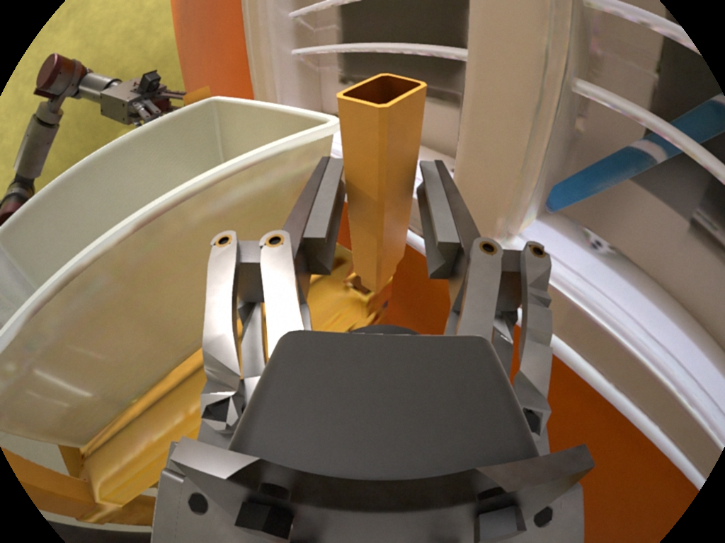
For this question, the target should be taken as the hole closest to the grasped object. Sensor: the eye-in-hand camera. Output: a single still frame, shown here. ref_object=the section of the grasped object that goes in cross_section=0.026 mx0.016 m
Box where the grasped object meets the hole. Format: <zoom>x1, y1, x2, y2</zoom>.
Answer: <zoom>270, 120, 480, 330</zoom>
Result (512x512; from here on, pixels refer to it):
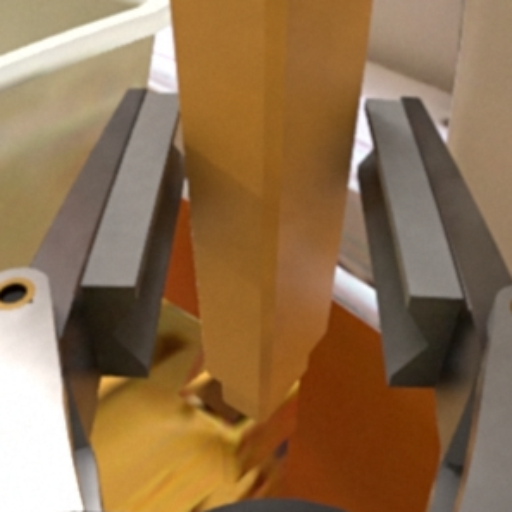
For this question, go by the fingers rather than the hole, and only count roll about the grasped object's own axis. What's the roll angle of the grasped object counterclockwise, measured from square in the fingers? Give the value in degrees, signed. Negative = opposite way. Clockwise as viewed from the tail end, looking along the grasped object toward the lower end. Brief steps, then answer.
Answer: Across its lower end, its midline runs from (244, 369) to (286, 394)
Square in the fingers, that would run from (239, 380) to (291, 382)
So it's rolled about 33° clockwise
Final answer: -33
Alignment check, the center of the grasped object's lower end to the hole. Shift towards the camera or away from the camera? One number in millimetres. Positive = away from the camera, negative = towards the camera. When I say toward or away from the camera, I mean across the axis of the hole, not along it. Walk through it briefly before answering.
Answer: Lower end at (265, 381), hole at (238, 383)
Gap along the axis ≈ 9.2 mm
Pushed straight in, it lands at (264, 401)
Its miss has a component of 18.0 px towards the camera
Scale that way ≈ 2.28 px/mm
Offset = 18.0 / 2.28 = 7.9 mm
Final answer: 7.9
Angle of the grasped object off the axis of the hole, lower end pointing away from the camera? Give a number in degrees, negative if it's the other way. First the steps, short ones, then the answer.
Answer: Lower end at (265, 381)
50 mm back along its center line: (269, 280)
If it were straight, that would be at (268, 249)
The difference has a component of 26.9 px towards the camera
At about 2.35 px/mm, that's 26.9 / 2.35 = 11.4 mm
Its tail end leans asin(11.4 / 50) = 13° that way, so its lower end points away from the camera
Final answer: 13
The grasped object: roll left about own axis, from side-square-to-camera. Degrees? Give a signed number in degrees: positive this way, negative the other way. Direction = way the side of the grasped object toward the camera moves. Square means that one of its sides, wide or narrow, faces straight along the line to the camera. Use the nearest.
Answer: 33
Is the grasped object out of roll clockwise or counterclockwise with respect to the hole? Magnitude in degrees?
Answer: Counterclockwise, 7°
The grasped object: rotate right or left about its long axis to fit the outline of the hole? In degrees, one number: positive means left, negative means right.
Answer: 7
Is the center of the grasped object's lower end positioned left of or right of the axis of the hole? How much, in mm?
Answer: Right, 8.6 mm
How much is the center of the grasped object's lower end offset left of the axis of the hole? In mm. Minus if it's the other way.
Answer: -8.6
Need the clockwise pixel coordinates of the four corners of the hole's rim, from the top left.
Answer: (190, 393), (246, 349), (285, 373), (229, 420)
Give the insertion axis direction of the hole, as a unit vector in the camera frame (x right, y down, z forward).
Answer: [0.03, 0.70, 0.71]
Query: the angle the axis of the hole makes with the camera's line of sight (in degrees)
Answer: 43°
